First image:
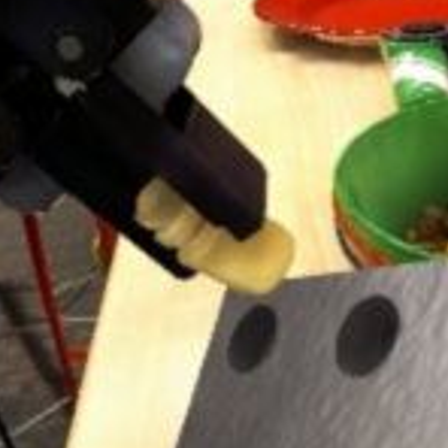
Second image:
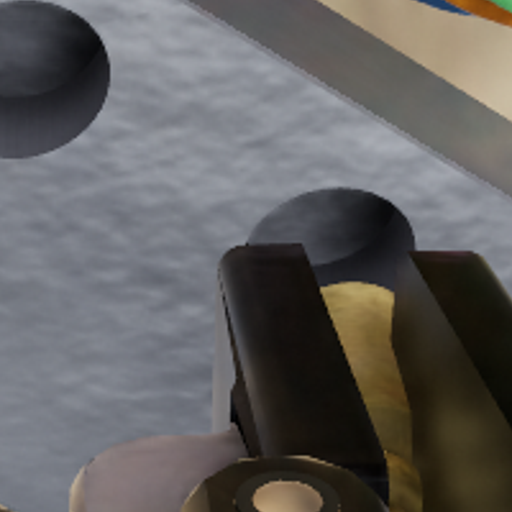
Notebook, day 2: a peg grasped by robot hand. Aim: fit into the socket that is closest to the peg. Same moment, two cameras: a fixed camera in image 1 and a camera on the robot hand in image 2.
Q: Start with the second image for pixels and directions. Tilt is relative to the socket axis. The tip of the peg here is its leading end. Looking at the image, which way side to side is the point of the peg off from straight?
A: Right
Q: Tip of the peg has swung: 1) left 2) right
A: 2
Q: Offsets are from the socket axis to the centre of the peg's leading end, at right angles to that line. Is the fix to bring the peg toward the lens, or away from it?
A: Away from the lens, 9 mm.
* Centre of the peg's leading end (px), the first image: x=274, y=263
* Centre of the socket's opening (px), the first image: x=366, y=335
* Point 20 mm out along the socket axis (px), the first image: x=296, y=295
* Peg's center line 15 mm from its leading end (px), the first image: x=211, y=230
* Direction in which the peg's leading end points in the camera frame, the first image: [0.79, 0.44, 0.43]
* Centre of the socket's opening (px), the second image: x=327, y=261
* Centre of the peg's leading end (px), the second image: x=342, y=340
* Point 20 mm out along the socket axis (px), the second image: x=352, y=402
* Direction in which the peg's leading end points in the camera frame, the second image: [0.07, -0.47, 0.88]
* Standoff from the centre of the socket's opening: 22 mm
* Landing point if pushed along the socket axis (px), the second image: x=315, y=187
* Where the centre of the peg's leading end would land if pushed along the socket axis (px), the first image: x=350, y=309
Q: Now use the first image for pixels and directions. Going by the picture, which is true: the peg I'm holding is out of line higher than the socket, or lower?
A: higher
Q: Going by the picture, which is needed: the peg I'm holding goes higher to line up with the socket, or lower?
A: lower
